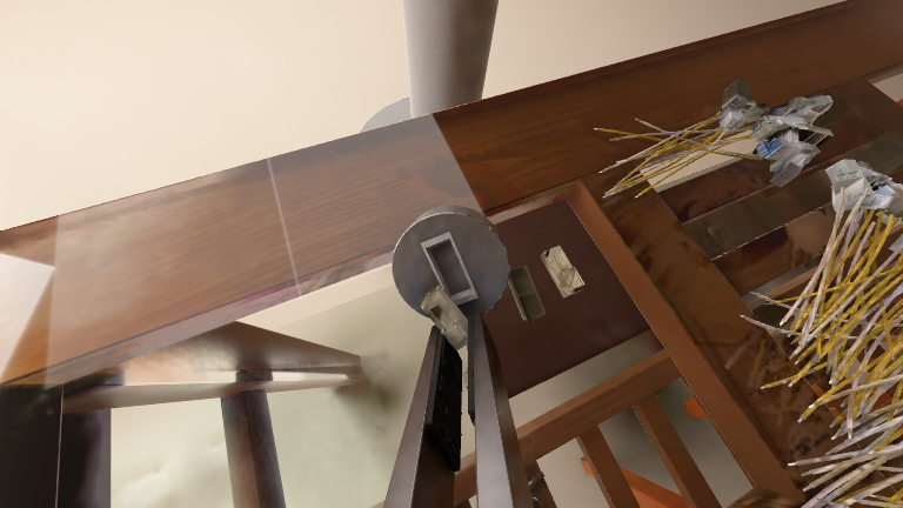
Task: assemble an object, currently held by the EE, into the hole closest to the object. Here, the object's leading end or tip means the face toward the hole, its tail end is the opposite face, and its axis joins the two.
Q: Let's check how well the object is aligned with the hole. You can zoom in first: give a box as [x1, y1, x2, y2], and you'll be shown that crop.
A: [330, 160, 570, 400]
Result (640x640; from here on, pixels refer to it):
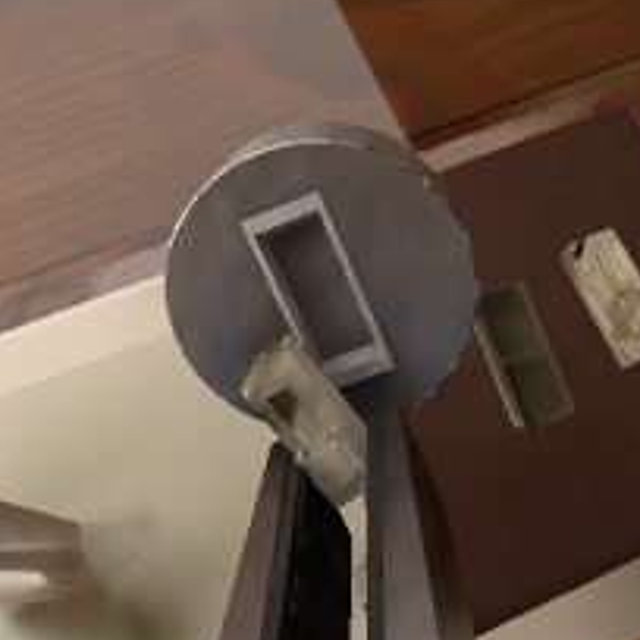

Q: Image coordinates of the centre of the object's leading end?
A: [316, 410]

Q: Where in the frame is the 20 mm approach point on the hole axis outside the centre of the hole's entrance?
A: [311, 345]

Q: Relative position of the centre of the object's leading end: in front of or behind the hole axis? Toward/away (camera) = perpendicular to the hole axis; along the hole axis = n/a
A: behind

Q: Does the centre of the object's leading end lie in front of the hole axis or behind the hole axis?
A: behind

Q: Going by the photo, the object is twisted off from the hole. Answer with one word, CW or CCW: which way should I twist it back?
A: CW

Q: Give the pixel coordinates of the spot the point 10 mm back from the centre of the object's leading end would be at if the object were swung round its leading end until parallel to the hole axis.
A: [312, 441]

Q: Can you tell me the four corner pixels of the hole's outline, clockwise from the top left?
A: [253, 235], [317, 209], [382, 356], [320, 378]

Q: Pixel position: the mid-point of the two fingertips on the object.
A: [359, 479]

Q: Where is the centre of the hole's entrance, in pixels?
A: [319, 296]

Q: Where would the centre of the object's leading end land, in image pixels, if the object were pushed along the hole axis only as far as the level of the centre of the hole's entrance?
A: [319, 392]

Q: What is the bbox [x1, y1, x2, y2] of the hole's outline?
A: [253, 209, 382, 378]

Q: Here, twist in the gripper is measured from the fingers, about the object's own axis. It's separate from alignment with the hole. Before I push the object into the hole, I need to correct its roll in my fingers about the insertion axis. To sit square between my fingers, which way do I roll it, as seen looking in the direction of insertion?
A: Clockwise
